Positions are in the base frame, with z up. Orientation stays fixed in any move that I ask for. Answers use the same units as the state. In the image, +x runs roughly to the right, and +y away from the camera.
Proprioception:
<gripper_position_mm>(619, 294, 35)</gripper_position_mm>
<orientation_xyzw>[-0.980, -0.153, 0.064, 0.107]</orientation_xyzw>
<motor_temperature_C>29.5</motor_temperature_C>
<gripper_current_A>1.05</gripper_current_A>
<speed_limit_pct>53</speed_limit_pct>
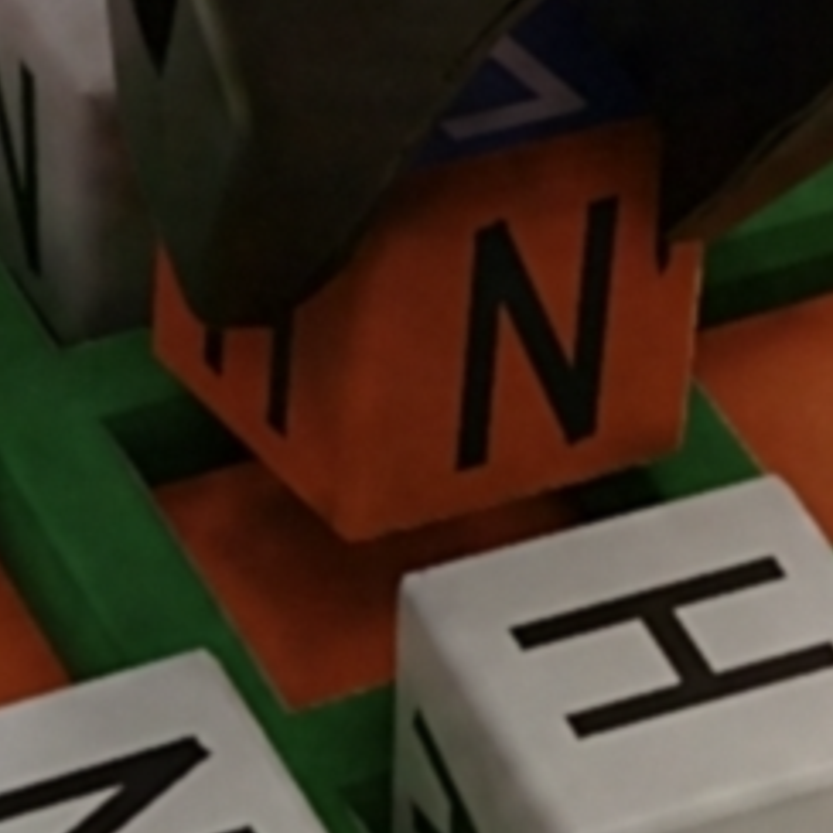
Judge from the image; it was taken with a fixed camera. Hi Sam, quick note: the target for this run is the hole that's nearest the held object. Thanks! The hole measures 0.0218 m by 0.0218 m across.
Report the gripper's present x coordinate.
619
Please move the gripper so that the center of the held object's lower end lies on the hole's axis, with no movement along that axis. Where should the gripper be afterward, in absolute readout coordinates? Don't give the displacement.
(619, 294, 35)
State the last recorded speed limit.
53%
